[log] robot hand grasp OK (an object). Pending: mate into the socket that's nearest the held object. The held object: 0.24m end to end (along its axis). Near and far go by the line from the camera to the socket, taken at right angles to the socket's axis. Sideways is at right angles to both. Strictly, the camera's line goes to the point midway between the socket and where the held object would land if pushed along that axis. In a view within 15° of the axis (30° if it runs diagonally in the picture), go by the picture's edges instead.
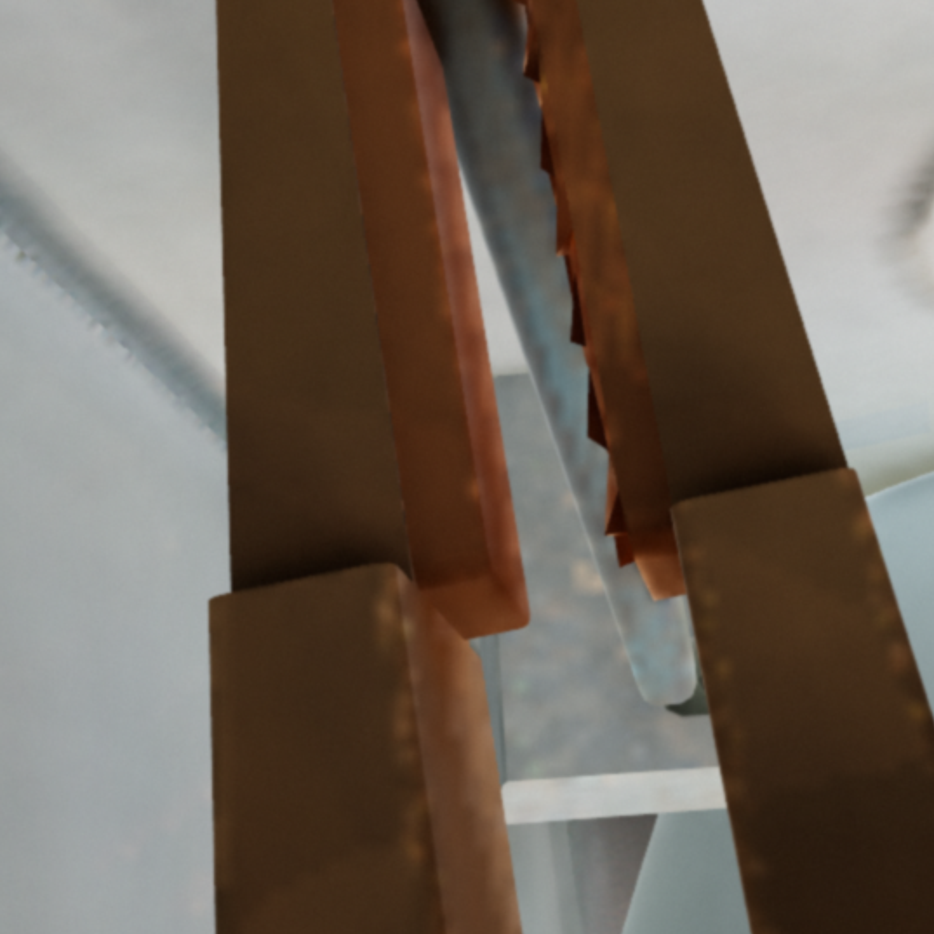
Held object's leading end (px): [667, 674]
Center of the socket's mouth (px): [693, 675]
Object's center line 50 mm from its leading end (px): [640, 584]
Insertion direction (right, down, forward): [-0.17, 0.45, 0.88]
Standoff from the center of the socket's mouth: 22.2 mm
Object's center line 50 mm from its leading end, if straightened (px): [734, 546]
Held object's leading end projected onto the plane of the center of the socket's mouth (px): [643, 718]

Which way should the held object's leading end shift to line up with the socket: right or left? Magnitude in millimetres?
Right, 3.2 mm

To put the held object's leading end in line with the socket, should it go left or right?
Right

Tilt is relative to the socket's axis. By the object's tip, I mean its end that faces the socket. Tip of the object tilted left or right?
Right

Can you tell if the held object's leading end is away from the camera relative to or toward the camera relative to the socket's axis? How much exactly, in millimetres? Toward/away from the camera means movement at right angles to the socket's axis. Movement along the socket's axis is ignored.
Toward, 8.7 mm

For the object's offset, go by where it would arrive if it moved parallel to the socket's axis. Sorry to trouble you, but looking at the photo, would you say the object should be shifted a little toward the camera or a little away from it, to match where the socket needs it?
away

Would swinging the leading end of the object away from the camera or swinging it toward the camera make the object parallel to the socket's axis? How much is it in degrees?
Toward, 10 degrees
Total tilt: 12 degrees
